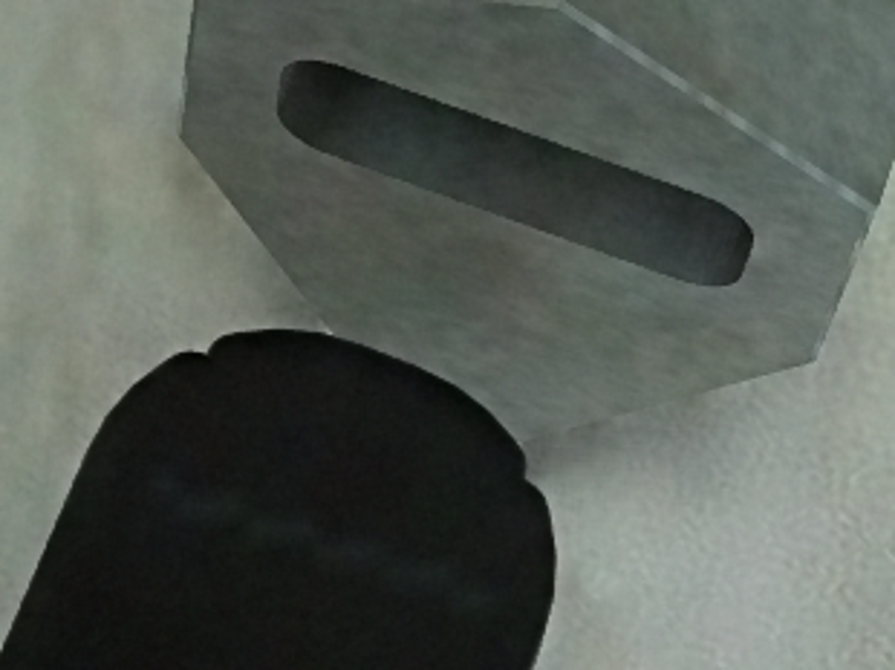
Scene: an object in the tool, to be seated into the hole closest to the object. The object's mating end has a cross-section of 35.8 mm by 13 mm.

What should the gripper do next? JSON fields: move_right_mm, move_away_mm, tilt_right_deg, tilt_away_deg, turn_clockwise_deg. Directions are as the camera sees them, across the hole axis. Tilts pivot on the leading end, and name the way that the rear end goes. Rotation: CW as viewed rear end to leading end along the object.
{"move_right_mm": 3.9, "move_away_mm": -3.8, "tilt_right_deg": 1, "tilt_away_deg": -2, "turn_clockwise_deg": 0}

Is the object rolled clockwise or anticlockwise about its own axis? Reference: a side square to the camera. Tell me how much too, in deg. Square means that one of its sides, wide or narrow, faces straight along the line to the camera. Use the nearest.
Anticlockwise, 4°
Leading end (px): (386,367)
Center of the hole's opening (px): (512,174)
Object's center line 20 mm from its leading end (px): (294,592)
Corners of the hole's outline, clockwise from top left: (286,46), (763,217), (733,299), (271,133)
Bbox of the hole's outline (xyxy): [271, 46, 763, 299]
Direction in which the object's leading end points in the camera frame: [0.36, -0.84, 0.40]
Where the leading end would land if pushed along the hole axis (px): (459,175)
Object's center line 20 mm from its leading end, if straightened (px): (301,591)
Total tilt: 3°
